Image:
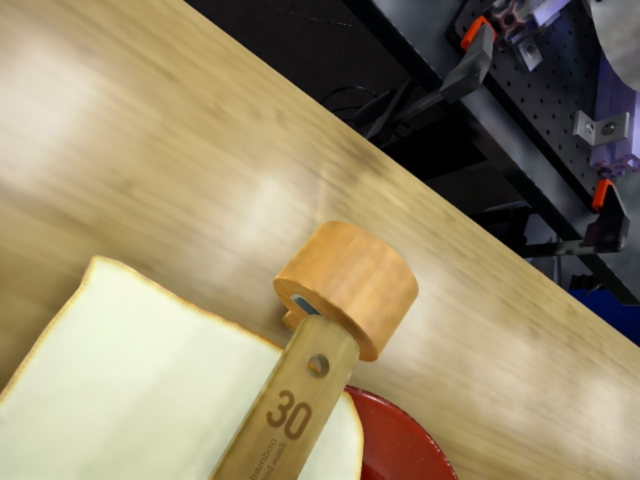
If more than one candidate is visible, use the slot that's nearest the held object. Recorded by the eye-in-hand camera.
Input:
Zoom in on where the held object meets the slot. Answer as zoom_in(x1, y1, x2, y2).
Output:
zoom_in(200, 210, 470, 480)
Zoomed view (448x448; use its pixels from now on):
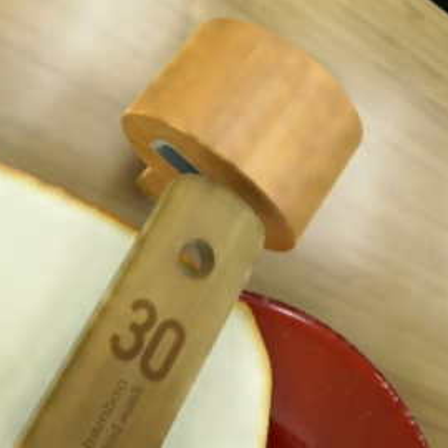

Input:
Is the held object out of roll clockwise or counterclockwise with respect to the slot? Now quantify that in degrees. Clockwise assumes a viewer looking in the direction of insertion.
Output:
Counterclockwise, 4 degrees

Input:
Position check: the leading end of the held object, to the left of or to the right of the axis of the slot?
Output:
Right

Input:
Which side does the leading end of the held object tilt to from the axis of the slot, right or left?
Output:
Left

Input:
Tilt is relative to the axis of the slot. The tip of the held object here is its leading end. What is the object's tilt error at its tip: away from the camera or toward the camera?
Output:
The tip is off by 4° away from the camera.

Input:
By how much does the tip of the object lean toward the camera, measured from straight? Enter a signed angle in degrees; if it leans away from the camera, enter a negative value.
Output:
-4°

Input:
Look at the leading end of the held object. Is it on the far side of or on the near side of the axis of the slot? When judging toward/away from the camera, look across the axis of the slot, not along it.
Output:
Near side

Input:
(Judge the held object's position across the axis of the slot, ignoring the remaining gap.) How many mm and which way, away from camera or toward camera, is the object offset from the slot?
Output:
17.7 mm toward the camera.

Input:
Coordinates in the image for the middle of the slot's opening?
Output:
(202, 184)

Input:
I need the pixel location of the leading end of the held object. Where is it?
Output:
(227, 191)

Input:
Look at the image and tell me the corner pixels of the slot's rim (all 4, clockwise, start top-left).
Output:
(153, 149), (167, 143), (255, 221), (234, 222)

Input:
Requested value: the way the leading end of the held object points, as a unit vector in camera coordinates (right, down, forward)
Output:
[0.50, -0.72, 0.48]

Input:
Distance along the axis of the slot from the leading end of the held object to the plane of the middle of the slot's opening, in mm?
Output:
2.5 mm

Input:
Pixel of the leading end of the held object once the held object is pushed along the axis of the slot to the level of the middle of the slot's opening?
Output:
(234, 182)

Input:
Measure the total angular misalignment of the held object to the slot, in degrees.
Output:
7 degrees
